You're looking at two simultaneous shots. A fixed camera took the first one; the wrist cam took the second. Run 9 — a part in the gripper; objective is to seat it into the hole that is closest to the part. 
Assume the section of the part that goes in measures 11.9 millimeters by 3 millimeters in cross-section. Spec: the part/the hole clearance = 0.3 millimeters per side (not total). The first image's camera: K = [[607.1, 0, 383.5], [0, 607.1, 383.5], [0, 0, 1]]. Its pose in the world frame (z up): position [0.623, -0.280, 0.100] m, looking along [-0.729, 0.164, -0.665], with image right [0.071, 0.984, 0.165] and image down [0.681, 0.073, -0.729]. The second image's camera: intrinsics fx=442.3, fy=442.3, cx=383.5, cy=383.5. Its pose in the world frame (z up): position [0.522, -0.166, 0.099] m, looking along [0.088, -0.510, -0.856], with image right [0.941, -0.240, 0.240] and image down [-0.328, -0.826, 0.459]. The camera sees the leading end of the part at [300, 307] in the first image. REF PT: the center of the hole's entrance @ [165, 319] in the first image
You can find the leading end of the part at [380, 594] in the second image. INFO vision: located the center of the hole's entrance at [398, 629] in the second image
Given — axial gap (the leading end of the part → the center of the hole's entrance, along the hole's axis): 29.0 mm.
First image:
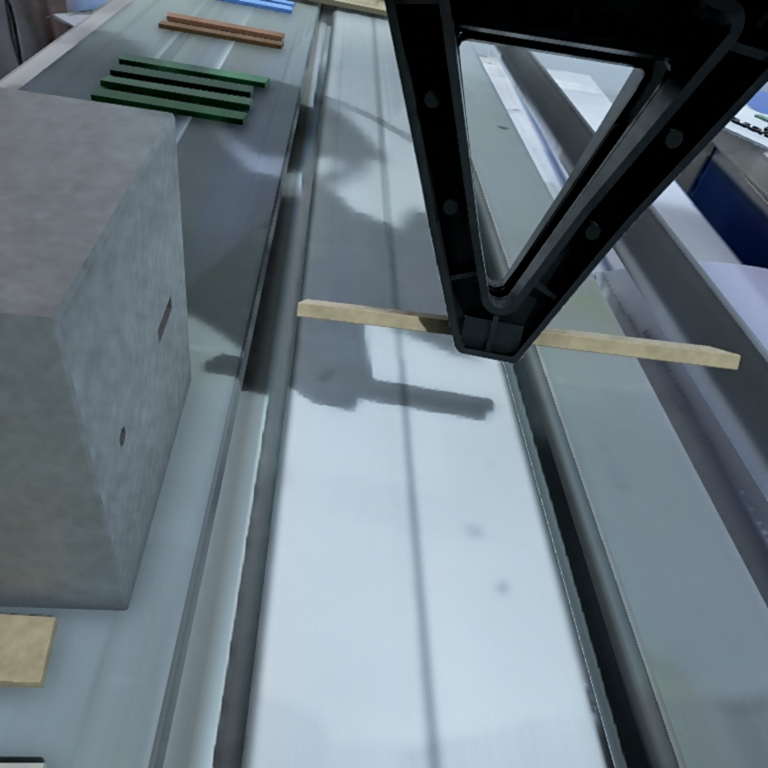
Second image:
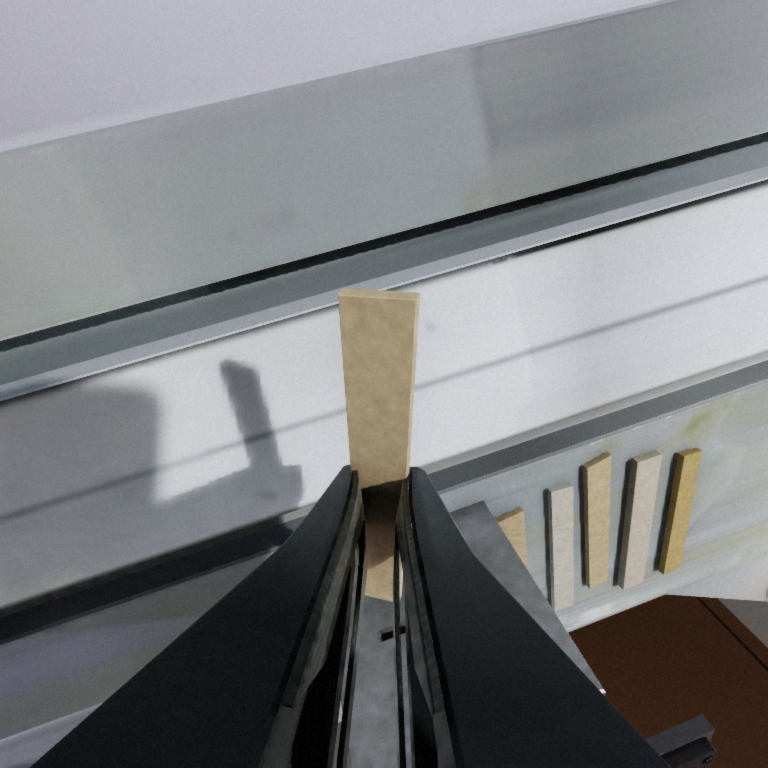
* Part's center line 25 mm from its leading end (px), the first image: [412, 320]
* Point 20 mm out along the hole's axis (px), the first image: [257, 328]
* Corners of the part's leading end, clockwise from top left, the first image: [294, 301], [306, 298], [305, 311], [293, 316]
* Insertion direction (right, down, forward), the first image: [-0.99, -0.09, -0.15]
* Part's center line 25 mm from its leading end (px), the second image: [379, 540]
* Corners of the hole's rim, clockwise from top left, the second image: [378, 631], [414, 617], [418, 627], [381, 641]
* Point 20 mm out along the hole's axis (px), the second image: [385, 592]
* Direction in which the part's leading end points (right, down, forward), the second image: [0.01, 0.81, 0.58]
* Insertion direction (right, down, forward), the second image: [0.22, 0.83, 0.51]
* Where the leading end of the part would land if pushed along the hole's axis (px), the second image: [401, 649]
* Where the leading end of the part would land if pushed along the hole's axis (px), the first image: [163, 292]
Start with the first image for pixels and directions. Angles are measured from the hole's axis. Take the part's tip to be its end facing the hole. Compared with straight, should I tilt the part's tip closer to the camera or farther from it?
Closer to the camera.
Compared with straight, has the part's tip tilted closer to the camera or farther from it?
Farther from the camera.
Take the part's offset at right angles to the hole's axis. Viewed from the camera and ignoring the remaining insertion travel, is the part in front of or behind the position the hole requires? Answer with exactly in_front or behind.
in_front
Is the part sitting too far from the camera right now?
No
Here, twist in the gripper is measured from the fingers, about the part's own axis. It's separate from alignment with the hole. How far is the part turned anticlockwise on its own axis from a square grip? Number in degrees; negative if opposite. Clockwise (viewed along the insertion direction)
-14
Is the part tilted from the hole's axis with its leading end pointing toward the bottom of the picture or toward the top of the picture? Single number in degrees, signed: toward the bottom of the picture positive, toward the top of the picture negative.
-1
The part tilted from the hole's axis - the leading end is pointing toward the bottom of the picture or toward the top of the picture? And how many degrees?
1° up
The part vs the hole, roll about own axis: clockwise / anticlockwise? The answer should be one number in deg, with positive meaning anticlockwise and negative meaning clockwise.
-31
